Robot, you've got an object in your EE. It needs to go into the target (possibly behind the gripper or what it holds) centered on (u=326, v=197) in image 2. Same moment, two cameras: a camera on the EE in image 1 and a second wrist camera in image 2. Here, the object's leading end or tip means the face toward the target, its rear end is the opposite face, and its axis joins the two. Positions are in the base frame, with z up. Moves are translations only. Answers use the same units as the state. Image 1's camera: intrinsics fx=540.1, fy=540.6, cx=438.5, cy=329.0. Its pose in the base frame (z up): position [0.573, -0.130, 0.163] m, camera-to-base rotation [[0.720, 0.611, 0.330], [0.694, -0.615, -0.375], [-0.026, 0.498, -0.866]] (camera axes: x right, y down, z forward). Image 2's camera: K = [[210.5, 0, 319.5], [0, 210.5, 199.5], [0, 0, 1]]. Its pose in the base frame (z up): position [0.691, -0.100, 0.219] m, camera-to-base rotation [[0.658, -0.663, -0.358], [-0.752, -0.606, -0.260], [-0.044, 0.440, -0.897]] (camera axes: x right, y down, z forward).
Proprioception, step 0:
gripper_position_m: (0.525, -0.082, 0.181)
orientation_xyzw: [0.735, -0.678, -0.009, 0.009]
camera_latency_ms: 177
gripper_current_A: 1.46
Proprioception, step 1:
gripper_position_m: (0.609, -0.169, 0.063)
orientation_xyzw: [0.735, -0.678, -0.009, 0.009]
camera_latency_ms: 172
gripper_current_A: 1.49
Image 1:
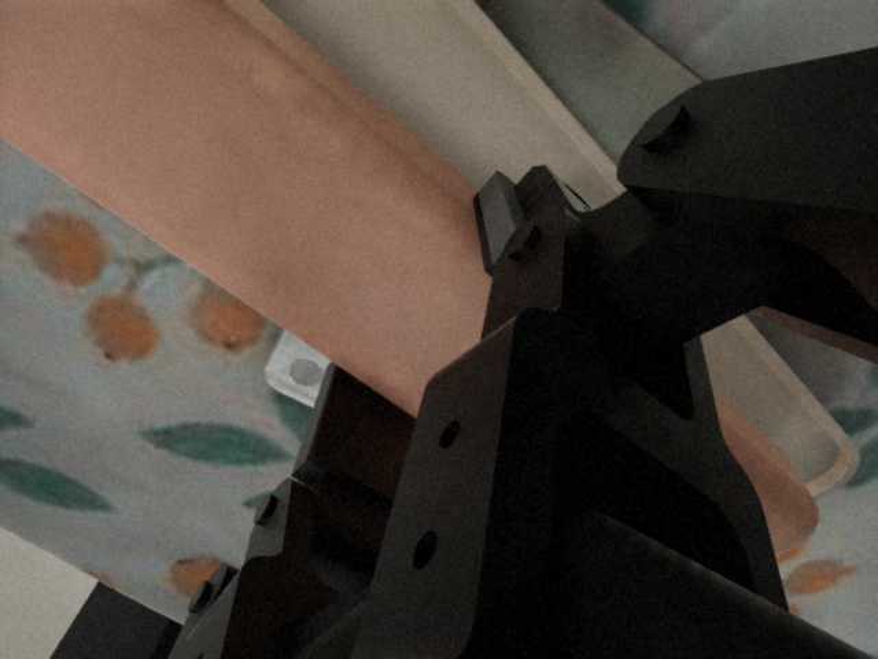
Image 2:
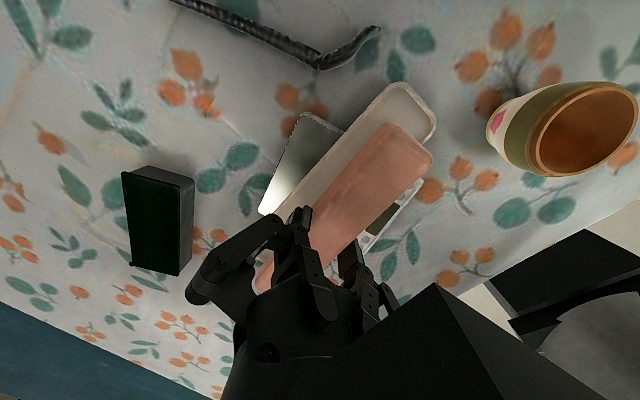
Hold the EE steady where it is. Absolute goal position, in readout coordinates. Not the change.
(0.609, -0.169, 0.063)

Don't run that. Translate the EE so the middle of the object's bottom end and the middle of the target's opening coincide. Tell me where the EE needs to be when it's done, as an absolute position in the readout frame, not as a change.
(0.627, -0.151, 0.059)
